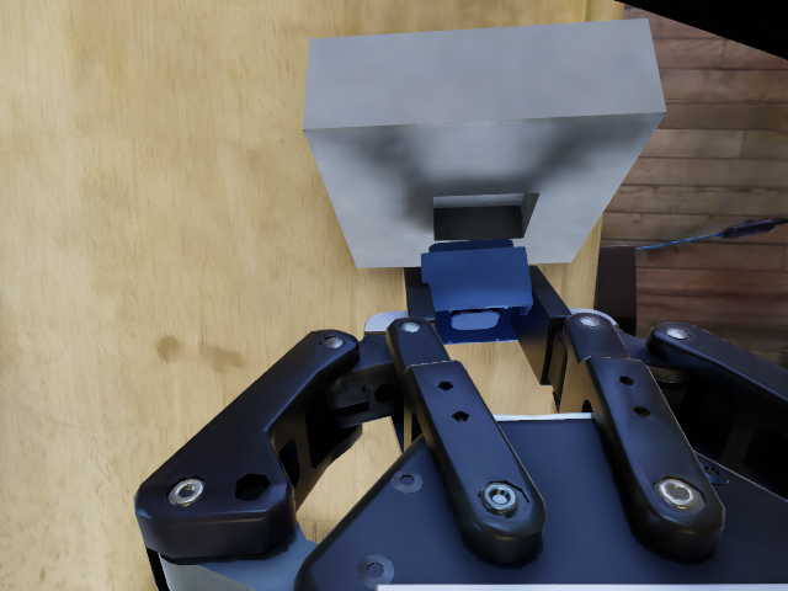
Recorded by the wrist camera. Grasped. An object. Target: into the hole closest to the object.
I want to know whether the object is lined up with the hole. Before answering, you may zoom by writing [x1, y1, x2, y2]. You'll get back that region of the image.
[340, 120, 600, 380]
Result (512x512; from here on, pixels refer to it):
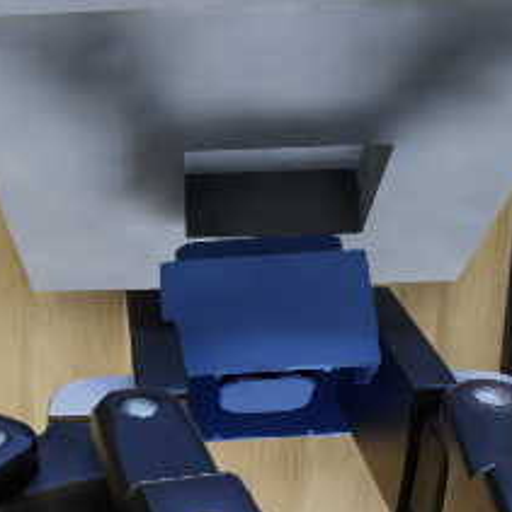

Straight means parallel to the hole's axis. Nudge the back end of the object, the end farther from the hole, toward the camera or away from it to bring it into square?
Away from it

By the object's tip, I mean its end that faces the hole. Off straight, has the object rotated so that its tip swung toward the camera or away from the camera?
Away from the camera

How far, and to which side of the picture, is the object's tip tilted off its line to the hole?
3° to the left

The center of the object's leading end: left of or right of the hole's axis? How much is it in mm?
left, 5 mm

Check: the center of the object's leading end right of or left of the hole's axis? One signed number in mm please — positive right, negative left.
-5
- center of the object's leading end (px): [255, 276]
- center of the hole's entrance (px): [280, 195]
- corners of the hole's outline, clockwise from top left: [184, 151], [394, 144], [361, 233], [185, 238]
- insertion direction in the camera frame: [0.00, -0.95, 0.32]
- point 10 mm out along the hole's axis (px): [283, 248]
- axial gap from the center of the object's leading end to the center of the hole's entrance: 15 mm
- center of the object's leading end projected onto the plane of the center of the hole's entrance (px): [251, 198]
